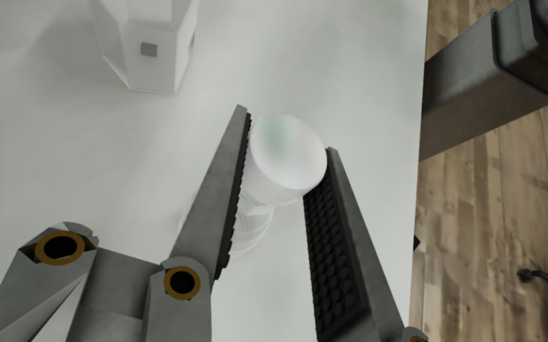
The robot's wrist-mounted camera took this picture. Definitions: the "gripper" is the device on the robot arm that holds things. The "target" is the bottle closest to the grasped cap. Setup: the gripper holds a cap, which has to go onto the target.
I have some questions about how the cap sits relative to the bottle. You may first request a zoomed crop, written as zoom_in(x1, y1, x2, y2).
zoom_in(190, 100, 330, 240)
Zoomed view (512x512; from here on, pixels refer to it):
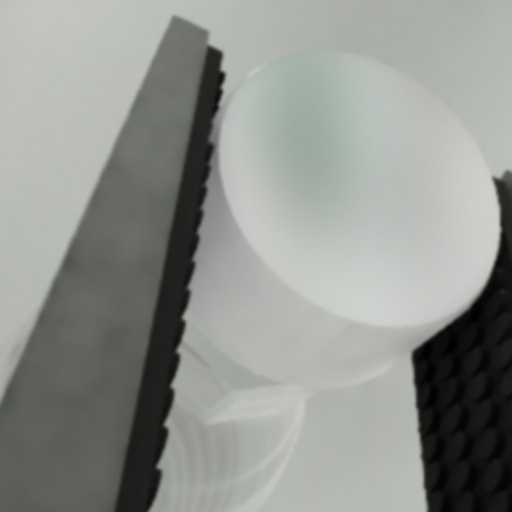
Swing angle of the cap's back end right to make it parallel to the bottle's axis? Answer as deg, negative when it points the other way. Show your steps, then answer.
Leading end at [295, 258]
10 mm back along its center line: [331, 218]
If it were straight, that would be at [324, 229]
The difference has a component of 7.9 px right
At about 8.74 px/mm, that's 7.9 / 8.74 = 0.9 mm
Its back end leans asin(0.9 / 10) = 5° that way, so its leading end points left
Final answer: -5
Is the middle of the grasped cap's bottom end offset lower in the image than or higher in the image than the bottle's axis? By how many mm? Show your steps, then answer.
Leading end at [295, 258], bottle at [258, 294]
Gap along the axis ≈ 11.0 mm
Pushed straight on, it lands at [267, 285]
Its miss has a component of 10.2 px up in the image
Scale that way ≈ 7.66 px/mm
Offset = 10.2 / 7.66 = 1.3 mm
Final answer: higher, 1.3 mm
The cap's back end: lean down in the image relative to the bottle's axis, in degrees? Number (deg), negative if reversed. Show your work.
Leading end at [295, 258]
10 mm back along its center line: [331, 218]
If it were straight, that would be at [324, 229]
The difference has a component of 11.8 px up in the image
At about 8.63 px/mm, that's 11.8 / 8.63 = 1.4 mm
Its back end leans asin(1.4 / 10) = 8° that way, so its leading end points down in the image
Final answer: -8
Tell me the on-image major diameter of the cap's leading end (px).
282 px
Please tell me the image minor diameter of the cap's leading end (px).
229 px
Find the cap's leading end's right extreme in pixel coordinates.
[418, 277]
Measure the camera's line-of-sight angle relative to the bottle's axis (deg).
24 degrees
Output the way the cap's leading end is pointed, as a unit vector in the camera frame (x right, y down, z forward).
[-0.41, 0.42, 0.81]
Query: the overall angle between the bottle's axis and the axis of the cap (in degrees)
9 degrees
